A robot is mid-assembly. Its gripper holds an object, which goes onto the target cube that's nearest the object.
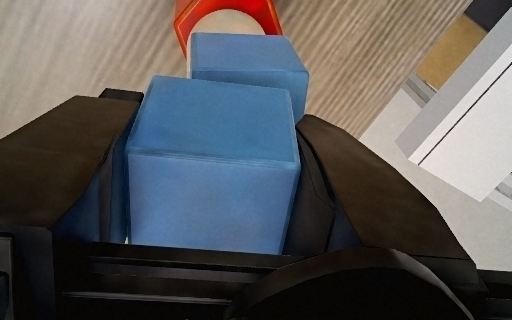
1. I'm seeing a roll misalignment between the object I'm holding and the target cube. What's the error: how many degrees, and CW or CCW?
3° CW
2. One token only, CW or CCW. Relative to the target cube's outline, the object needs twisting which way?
CCW
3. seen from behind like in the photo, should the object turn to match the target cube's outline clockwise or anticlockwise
anticlockwise
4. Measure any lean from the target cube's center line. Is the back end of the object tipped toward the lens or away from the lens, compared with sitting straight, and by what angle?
Away from the lens, 3°
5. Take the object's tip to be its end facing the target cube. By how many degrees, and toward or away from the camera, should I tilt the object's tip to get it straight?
3 degrees, away from the camera.
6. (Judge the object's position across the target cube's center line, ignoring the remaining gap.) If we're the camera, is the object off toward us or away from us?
toward us
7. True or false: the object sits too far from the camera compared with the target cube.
False
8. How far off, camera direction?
2.3 mm too close to the camera.
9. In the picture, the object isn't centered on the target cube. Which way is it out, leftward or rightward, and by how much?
Leftward, 8.1 mm
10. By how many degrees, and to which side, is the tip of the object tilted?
7° to the right
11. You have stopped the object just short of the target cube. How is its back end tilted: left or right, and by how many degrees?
Left, 7°
